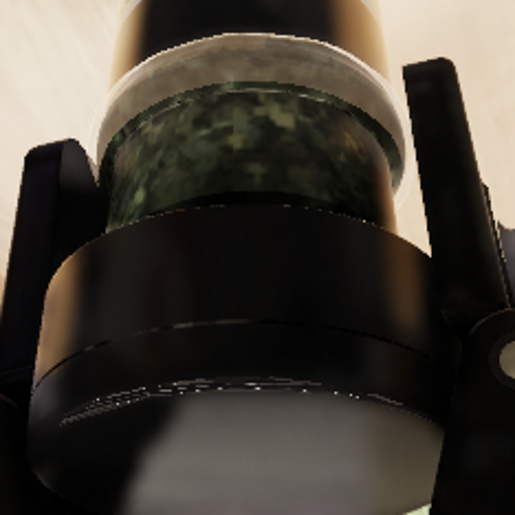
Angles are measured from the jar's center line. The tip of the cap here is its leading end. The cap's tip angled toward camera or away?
toward
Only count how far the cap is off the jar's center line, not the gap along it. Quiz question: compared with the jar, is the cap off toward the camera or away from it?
Toward it
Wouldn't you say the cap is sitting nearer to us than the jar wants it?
Yes
